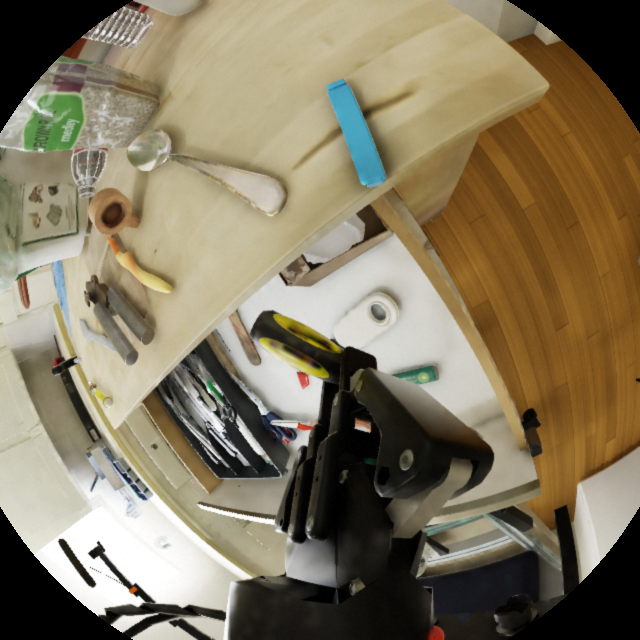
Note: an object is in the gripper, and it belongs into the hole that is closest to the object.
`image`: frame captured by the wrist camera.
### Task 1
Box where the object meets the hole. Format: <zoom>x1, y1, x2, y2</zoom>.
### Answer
<zoom>70, 100, 420, 450</zoom>
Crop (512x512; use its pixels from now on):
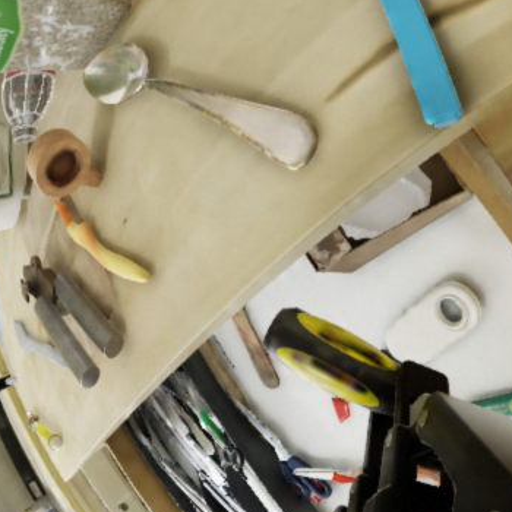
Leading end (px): [272, 325]
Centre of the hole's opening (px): [63, 168]
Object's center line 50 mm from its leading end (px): [375, 381]
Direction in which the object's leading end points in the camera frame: [-0.88, -0.48, -0.02]
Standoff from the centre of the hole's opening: 180.0 mm
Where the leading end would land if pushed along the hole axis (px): [91, 165]
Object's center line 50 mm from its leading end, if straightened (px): [364, 399]
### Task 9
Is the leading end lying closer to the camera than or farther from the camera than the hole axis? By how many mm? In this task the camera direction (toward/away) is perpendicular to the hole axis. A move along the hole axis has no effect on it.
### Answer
Farther, 15.6 mm
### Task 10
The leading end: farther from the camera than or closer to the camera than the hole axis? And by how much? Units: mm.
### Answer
Farther, 15.6 mm
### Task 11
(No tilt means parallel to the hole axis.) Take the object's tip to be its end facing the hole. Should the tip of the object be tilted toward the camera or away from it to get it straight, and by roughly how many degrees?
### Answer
Away from the camera, 9°
